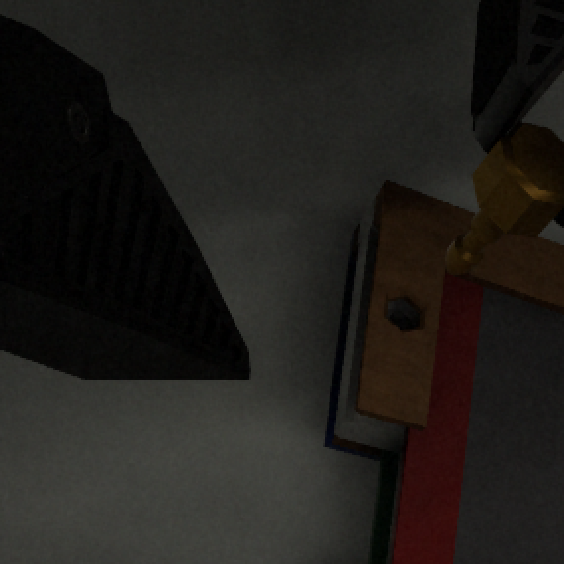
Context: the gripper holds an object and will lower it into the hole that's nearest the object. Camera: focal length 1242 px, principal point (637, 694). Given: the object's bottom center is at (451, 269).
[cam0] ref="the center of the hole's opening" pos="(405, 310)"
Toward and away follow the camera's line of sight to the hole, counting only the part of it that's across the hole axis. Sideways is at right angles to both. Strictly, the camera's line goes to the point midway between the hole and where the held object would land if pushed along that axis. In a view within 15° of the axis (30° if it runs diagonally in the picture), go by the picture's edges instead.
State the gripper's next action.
Tilt the object's top 8° towards the camera, pivoting on its bottom. Move the object 2.0 mm left. Then guide it straight in.
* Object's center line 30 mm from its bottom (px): (526, 180)
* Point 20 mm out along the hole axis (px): (438, 268)
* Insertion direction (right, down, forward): [-0.49, 0.14, 0.86]
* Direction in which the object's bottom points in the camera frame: [-0.56, 0.25, 0.79]
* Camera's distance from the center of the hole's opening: 27.6 cm
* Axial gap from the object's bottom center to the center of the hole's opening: 22.3 mm
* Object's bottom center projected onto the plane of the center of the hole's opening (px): (413, 316)
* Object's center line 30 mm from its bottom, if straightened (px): (513, 194)
